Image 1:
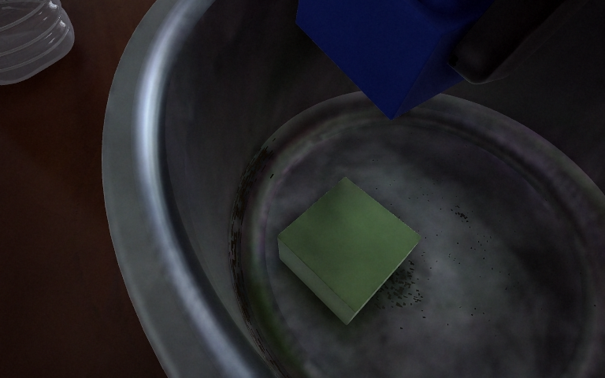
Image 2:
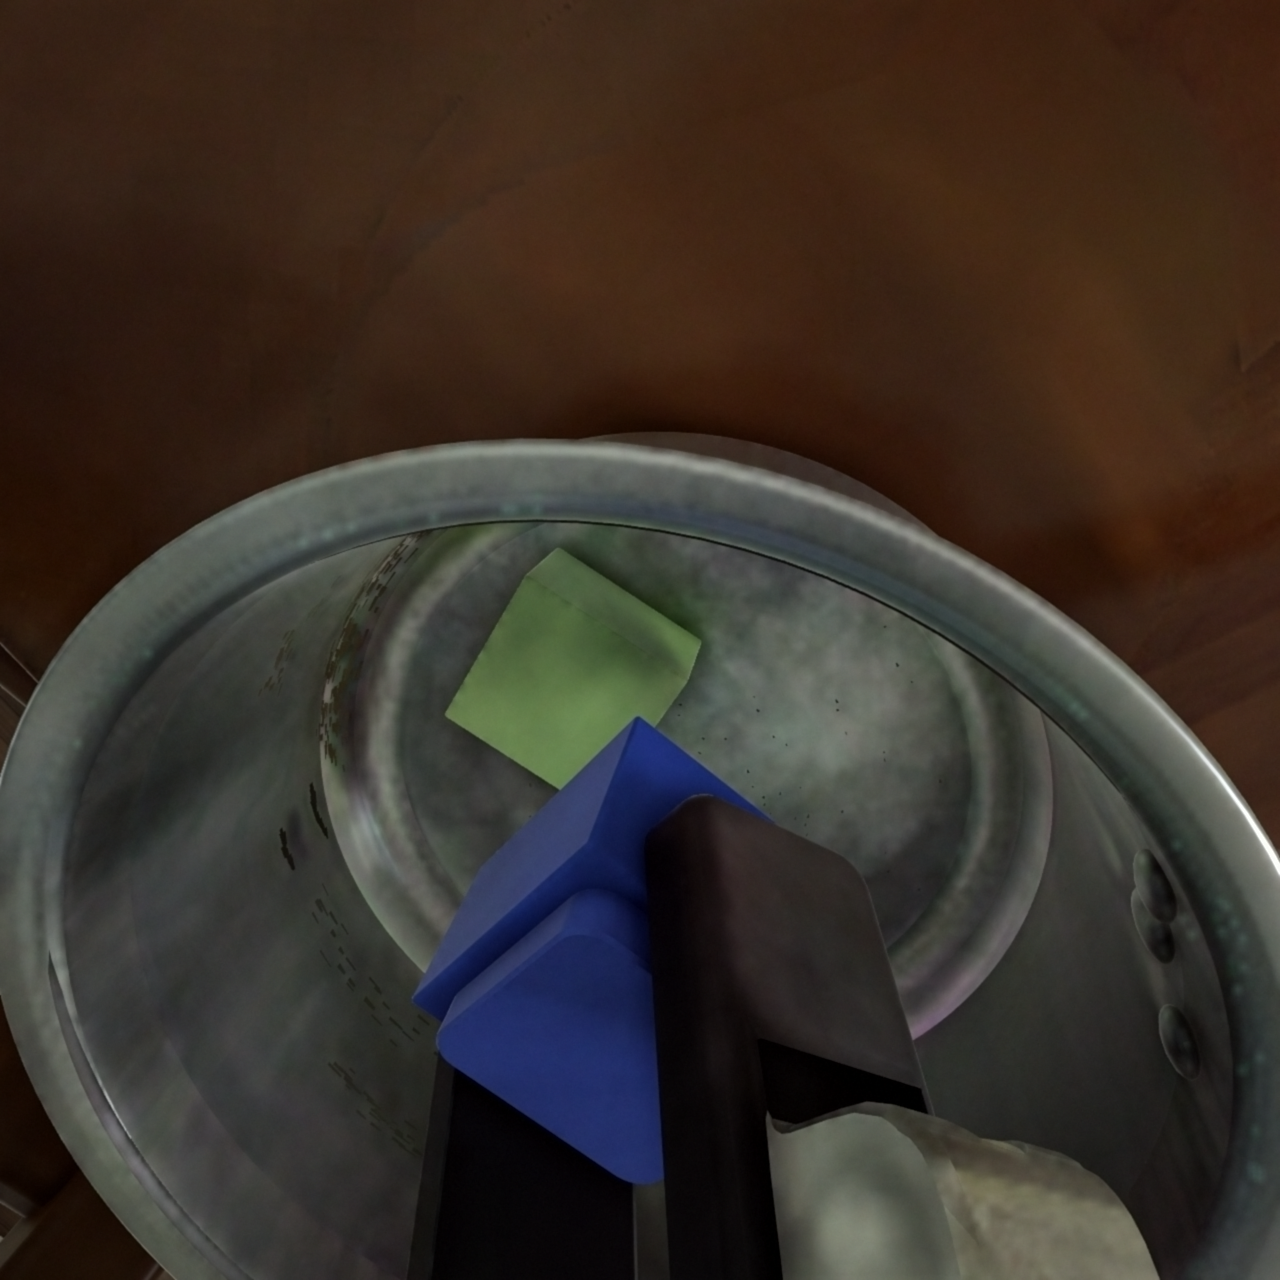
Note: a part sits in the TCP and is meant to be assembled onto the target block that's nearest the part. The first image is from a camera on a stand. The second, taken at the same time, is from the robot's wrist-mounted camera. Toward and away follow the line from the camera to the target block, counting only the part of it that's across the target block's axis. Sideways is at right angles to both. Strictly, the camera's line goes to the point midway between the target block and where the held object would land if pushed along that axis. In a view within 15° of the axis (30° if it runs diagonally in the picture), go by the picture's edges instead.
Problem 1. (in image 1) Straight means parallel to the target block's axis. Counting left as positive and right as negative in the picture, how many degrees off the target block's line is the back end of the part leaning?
-8°

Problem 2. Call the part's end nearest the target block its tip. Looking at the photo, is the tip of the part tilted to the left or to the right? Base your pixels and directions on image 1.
To the left.

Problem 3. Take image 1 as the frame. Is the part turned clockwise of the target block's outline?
Yes.

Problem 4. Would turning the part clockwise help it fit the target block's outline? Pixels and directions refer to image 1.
No.

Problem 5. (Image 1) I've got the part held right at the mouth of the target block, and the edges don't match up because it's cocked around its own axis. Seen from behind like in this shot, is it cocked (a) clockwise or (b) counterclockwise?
a

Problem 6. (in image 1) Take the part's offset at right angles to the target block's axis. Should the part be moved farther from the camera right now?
No
